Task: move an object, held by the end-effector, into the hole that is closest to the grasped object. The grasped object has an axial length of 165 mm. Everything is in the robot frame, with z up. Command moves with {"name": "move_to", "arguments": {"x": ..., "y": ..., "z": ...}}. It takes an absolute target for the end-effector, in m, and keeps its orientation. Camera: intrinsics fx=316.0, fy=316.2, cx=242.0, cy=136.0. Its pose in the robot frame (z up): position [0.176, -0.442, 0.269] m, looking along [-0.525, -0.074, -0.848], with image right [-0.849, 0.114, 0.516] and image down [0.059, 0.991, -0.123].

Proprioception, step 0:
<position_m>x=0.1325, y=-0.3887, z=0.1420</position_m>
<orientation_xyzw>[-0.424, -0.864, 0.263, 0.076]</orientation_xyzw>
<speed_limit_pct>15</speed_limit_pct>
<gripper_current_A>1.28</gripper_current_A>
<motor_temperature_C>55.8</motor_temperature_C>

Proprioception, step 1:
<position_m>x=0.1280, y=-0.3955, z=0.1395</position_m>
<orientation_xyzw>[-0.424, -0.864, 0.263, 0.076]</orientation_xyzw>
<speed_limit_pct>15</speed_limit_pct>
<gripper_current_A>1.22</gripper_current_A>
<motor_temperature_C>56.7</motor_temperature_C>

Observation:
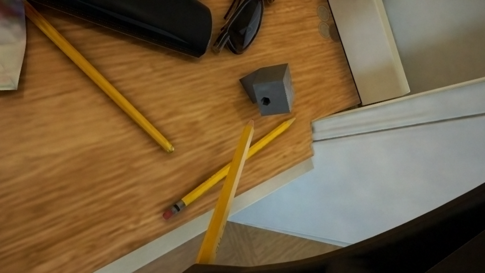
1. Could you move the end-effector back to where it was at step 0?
{"name": "move_to", "arguments": {"x": 0.1325, "y": -0.3887, "z": 0.1420}}

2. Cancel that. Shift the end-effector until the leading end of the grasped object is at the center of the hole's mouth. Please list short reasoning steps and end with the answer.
Now at x=0.1280, y=-0.3955, z=0.1395
Move by x=-0.0276, y=-0.0178, z=-0.0179
x: 0.1280 - 0.0276 = 0.1004
y: -0.3955 - 0.0178 = -0.4133
z: 0.1395 - 0.0179 = 0.1216
=> {"name": "move_to", "arguments": {"x": 0.1004, "y": -0.4133, "z": 0.1216}}
